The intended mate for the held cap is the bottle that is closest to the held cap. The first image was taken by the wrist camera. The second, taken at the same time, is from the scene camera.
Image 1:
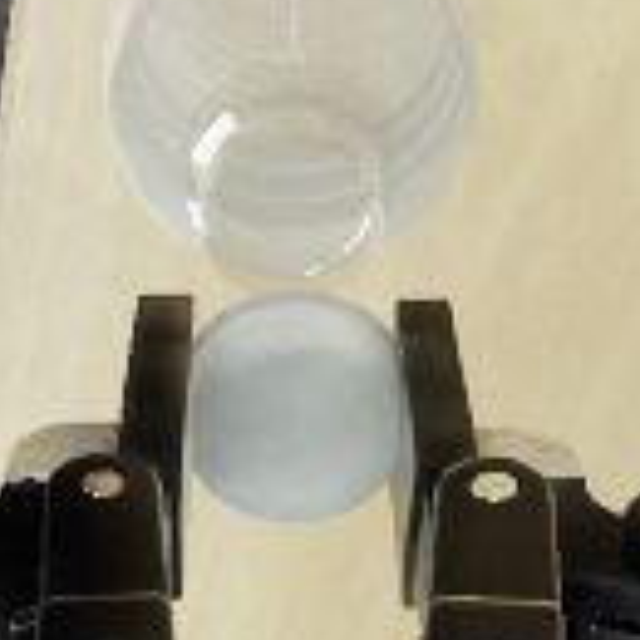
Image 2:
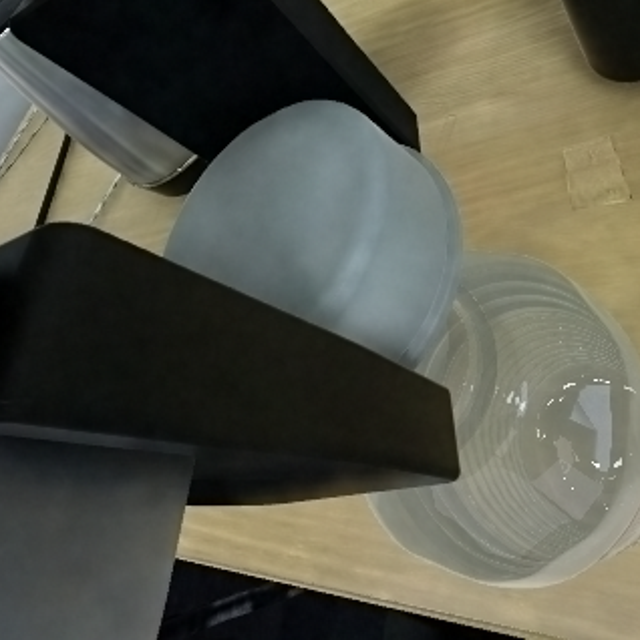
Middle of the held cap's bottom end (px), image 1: (294, 388)
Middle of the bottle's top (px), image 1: (291, 201)
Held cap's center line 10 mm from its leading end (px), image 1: (294, 430)
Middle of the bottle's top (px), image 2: (393, 356)
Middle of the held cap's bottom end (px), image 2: (339, 266)
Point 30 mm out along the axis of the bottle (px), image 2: (264, 301)
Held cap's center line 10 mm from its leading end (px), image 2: (271, 229)
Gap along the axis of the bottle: 31.0 mm
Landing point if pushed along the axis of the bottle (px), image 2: (456, 336)
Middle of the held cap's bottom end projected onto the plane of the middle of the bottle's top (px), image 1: (295, 266)

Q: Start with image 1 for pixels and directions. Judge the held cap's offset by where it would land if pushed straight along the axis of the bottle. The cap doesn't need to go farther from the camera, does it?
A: No, it doesn't.

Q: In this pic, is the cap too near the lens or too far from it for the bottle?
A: Too far

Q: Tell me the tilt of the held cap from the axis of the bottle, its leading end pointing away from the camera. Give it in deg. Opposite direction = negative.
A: 4

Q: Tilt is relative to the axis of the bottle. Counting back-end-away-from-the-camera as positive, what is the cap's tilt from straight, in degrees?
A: -4 degrees
